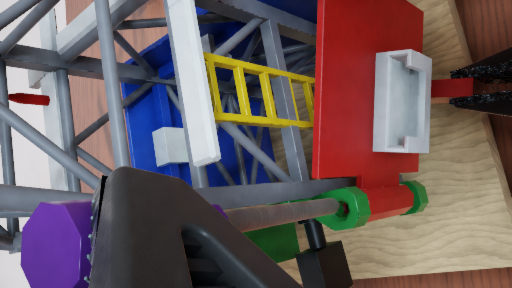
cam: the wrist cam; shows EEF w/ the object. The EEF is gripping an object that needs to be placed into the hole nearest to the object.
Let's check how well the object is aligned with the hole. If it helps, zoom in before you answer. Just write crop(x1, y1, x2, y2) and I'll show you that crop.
crop(280, 160, 380, 260)
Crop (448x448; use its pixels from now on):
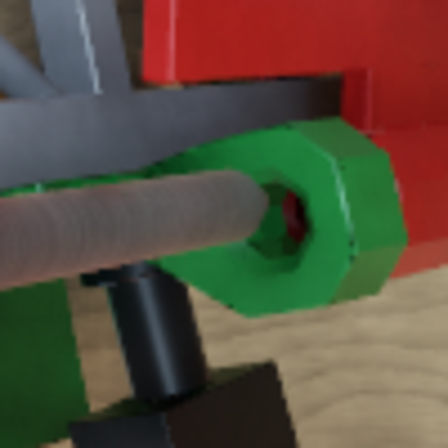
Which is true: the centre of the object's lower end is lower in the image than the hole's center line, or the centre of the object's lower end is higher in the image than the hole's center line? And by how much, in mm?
Higher, 1.9 mm
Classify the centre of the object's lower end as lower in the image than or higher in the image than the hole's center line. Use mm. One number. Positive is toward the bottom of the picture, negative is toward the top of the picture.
-1.9
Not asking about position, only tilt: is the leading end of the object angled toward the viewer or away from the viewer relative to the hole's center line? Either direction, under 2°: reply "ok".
Away
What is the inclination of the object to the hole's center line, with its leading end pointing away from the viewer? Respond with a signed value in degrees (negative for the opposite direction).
+9.6
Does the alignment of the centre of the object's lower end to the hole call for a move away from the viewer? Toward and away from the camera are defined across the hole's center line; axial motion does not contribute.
Yes
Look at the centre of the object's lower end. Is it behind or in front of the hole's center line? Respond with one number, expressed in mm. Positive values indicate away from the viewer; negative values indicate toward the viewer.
-1.6
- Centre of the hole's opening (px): x=265, y=221
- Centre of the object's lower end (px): x=256, y=201
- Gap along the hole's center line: 3.6 mm
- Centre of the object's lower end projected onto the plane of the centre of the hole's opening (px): x=277, y=197
